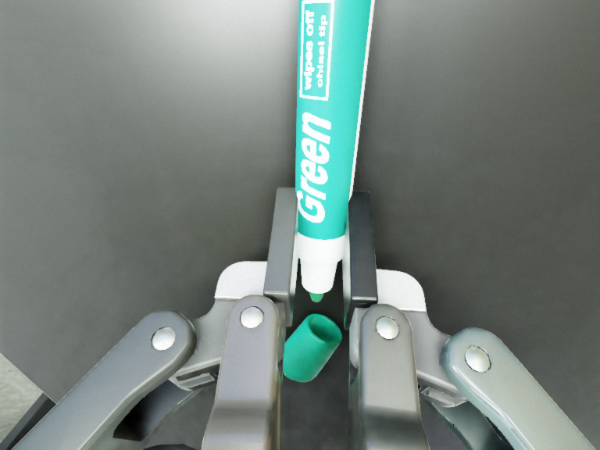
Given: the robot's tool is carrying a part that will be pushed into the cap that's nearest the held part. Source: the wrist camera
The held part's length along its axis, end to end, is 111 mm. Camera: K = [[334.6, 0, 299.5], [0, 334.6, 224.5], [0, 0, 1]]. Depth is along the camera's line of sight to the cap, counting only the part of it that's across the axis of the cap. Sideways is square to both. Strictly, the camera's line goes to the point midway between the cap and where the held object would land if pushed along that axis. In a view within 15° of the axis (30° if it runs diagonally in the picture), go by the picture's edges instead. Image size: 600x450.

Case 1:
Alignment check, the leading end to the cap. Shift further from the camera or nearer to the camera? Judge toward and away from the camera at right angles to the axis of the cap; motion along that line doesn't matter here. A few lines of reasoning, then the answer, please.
Leading end at (316, 299), cap at (323, 328)
Gap along the axis ≈ 12.9 mm
Pushed straight in, it lands at (301, 323)
Its miss has a component of 9.1 px nearer to the camera
Scale that way ≈ 1.61 px/mm
Offset = 9.1 / 1.61 = 5.7 mm
So: Further
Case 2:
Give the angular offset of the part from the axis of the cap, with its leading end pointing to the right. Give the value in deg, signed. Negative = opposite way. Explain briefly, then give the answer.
Leading end at (316, 299)
50 mm back along its center line: (324, 169)
If it were straight, that would be at (388, 183)
The difference has a component of 58.9 px to the left
At about 3.27 px/mm, that's 58.9 / 3.27 = 18.0 mm
Its tail end leans asin(18.0 / 50) = 21° that way, so its leading end points to the right
So: 21
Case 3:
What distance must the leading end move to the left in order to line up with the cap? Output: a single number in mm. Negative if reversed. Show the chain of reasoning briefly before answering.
Leading end at (316, 299), cap at (323, 328)
Gap along the axis ≈ 12.9 mm
Pushed straight in, it lands at (301, 323)
Its miss has a component of 21.7 px to the left
Scale that way ≈ 2.62 px/mm
Offset = 21.7 / 2.62 = 8.3 mm
So: -8.3
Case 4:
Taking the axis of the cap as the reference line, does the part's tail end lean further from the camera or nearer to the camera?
Nearer
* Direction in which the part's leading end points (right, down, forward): [-0.03, 0.89, 0.46]
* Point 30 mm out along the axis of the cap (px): (362, 271)
